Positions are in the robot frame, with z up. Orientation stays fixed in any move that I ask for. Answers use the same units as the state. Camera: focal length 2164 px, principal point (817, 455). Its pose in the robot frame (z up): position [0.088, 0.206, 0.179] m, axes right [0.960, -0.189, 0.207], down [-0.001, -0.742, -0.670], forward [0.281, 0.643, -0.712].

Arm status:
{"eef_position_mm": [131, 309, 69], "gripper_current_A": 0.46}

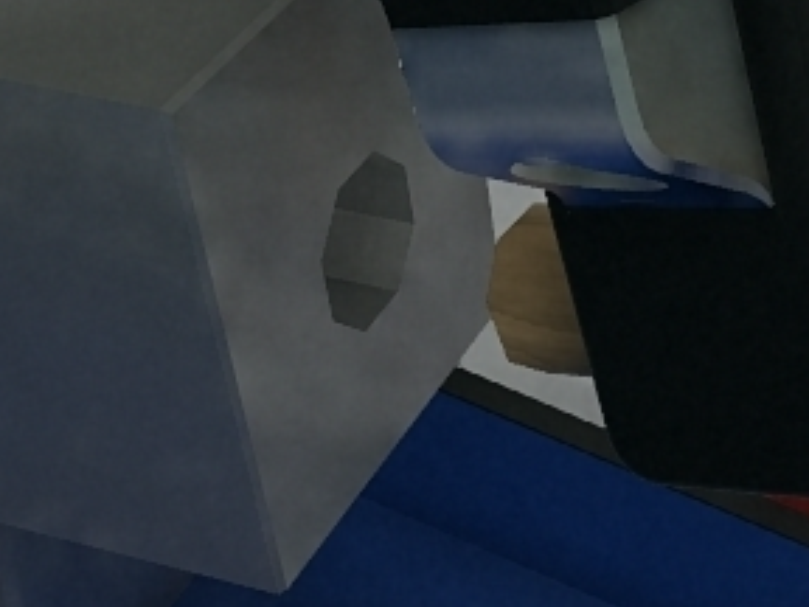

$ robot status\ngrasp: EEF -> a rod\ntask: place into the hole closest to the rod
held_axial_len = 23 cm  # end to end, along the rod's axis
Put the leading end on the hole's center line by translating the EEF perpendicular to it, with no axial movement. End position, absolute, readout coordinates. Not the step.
[130, 308, 72]

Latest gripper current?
0.46 A
